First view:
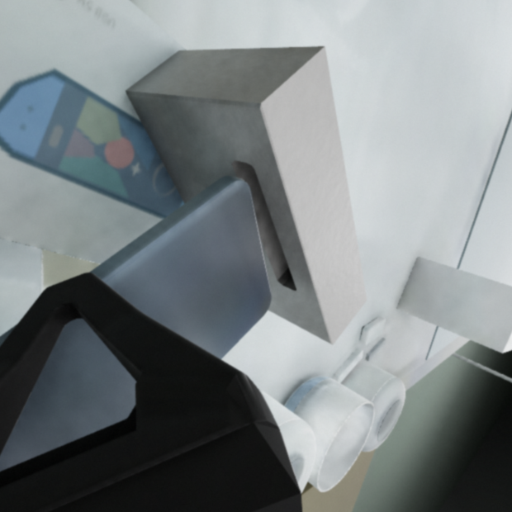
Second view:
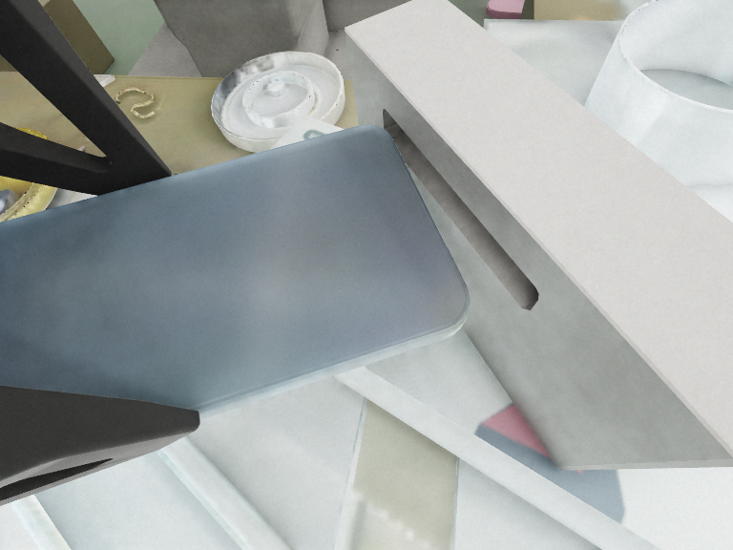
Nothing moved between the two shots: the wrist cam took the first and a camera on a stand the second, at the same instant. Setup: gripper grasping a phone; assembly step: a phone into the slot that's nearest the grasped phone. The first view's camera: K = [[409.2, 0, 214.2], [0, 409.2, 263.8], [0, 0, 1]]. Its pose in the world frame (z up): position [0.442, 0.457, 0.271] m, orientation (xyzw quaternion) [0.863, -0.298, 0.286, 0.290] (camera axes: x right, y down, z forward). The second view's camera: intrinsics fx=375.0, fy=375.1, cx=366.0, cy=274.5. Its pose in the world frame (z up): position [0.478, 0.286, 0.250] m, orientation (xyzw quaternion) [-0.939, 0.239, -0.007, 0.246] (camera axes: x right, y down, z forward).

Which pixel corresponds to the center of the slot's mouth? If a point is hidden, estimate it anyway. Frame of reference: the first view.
(267, 233)
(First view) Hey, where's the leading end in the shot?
(256, 243)
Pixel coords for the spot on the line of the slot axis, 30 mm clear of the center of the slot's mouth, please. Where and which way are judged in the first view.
(221, 282)
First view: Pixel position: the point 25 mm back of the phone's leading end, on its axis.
(216, 279)
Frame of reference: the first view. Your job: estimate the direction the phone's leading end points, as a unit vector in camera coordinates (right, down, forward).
[0.68, -0.58, 0.45]
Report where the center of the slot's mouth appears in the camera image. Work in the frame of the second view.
(446, 198)
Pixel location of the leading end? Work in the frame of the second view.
(425, 209)
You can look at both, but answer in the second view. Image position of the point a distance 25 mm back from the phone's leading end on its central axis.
(339, 234)
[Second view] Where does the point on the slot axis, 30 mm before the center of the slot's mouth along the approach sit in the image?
(351, 244)
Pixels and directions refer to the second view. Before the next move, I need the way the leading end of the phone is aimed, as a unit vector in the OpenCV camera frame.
[0.95, -0.29, 0.09]
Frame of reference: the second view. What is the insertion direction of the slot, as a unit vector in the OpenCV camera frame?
[0.89, -0.45, 0.13]
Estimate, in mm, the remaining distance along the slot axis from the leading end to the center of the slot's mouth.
6.8 mm
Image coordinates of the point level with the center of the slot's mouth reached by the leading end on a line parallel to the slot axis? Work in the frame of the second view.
(446, 199)
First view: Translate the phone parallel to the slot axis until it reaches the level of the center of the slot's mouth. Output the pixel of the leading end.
(266, 233)
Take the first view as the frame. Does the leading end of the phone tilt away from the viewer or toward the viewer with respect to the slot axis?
away
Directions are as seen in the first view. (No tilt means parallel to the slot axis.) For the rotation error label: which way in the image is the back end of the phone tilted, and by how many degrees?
Left, 5°
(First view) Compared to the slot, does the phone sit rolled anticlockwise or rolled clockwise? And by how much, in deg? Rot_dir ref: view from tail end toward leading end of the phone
clockwise, 1°
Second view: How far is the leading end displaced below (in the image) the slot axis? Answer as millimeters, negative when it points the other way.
0.2
